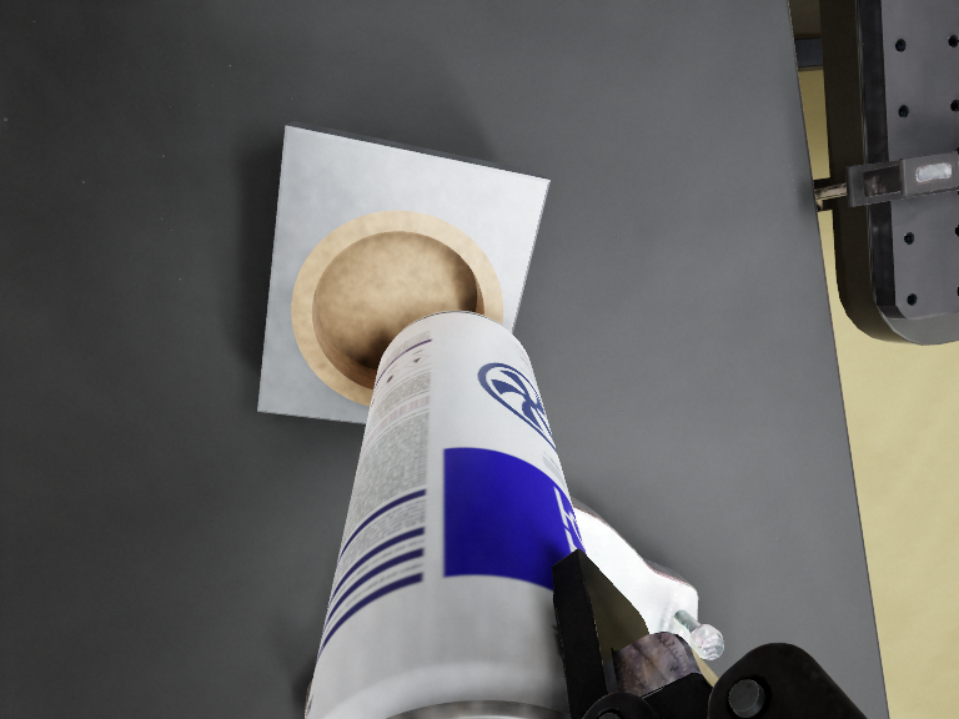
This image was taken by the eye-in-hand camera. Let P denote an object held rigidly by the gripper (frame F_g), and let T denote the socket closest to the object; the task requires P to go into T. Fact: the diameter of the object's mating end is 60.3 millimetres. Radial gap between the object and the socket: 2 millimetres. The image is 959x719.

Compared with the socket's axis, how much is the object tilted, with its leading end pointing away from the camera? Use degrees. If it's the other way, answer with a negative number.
0
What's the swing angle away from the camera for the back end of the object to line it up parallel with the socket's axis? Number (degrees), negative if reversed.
0
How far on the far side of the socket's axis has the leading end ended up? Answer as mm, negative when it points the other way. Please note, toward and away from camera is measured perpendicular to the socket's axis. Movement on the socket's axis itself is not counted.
28.8
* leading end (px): [455, 379]
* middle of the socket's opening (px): [399, 316]
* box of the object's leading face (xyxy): [380, 309, 529, 443]
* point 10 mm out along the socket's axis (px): [400, 325]
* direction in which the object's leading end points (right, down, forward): [-0.05, -0.41, 0.91]
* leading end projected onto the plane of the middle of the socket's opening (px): [454, 376]
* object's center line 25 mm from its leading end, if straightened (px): [462, 409]
